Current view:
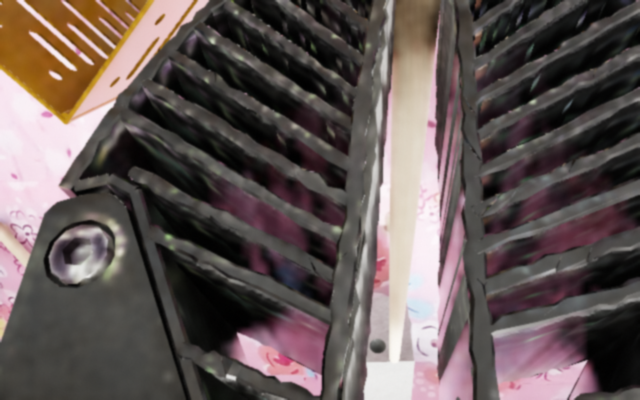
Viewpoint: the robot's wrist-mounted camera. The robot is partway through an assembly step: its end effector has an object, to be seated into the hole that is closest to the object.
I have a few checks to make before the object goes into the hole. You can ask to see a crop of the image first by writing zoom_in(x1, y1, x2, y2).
zoom_in(340, 300, 440, 400)
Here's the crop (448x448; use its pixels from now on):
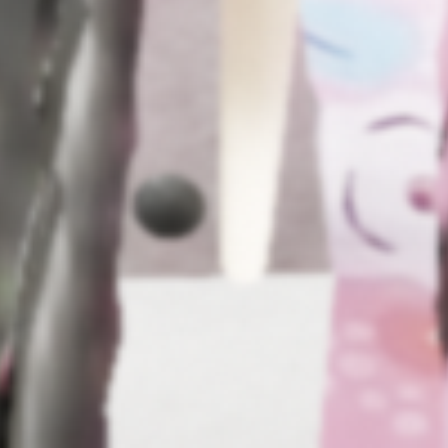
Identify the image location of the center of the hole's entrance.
(168, 206)
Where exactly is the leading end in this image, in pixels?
(242, 263)
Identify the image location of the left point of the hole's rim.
(132, 204)
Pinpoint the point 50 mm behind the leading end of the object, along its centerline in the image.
(253, 96)
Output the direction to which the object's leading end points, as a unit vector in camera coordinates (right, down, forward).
[0.10, 0.52, 0.85]
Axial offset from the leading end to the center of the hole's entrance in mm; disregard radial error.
3.2 mm
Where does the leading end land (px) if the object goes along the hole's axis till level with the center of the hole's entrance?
(242, 279)
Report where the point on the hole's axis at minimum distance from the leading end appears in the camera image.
(168, 190)
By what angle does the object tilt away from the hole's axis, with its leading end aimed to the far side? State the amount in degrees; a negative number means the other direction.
+13
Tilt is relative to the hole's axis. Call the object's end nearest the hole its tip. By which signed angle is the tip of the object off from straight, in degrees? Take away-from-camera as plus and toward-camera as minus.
+13°
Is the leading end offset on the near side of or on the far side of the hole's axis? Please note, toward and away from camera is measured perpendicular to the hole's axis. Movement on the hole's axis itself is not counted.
near side
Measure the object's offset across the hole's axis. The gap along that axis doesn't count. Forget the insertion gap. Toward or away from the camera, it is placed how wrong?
Too much toward the camera
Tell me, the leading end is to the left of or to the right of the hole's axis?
right
